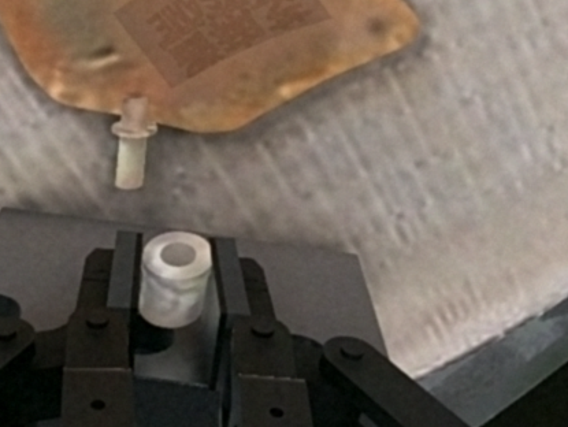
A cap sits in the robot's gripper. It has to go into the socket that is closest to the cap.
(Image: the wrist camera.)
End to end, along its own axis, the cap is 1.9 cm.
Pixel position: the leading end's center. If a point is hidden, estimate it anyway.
(168, 309)
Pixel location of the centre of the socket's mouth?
(140, 333)
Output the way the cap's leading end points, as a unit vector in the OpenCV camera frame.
[-0.16, 0.76, 0.63]
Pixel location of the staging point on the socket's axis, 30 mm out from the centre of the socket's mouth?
(150, 229)
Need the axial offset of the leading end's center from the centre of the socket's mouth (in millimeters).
6.2 mm
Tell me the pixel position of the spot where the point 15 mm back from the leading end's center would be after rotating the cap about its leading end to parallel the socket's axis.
(174, 258)
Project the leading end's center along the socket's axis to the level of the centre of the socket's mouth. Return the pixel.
(166, 329)
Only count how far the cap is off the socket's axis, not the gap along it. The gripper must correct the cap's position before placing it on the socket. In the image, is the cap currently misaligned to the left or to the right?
To the right
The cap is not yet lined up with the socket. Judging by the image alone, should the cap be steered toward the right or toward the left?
Toward the left
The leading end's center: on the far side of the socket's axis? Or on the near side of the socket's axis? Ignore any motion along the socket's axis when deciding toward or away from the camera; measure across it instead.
far side
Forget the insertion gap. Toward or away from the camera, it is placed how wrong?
Too far away from the camera
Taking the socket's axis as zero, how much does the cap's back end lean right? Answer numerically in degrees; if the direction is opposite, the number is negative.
1
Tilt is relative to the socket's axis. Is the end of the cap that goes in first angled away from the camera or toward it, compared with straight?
away
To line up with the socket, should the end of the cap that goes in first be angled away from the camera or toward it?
toward
